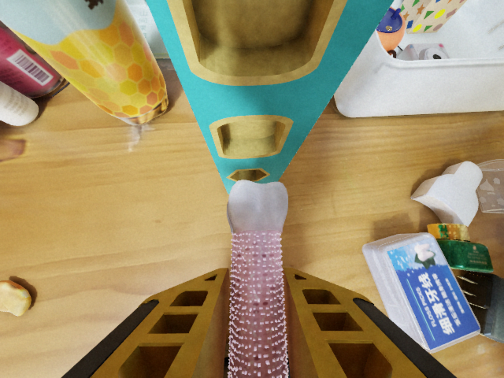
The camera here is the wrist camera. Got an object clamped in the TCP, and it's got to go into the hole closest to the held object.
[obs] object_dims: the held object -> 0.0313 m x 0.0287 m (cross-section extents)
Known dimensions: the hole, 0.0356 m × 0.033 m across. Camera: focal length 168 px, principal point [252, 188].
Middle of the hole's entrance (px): [250, 141]
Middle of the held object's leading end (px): [254, 188]
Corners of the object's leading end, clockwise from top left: [236, 178], [285, 180], [267, 195], [231, 194]
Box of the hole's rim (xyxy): [217, 120, 284, 156]
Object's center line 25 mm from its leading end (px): [255, 236]
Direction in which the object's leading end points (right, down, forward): [-0.01, -0.96, 0.27]
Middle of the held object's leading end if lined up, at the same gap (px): [255, 185]
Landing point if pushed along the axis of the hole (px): [250, 147]
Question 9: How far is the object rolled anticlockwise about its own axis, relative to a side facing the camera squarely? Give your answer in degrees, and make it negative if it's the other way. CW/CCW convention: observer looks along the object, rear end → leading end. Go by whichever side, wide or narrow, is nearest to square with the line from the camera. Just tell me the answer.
-12
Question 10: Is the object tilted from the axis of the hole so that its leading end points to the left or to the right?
Right
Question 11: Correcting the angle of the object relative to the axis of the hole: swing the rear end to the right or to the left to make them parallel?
Right
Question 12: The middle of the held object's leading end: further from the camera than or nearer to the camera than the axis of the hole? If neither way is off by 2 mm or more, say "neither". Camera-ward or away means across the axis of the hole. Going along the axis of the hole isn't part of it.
Further
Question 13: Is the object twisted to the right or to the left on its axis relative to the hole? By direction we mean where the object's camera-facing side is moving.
Right
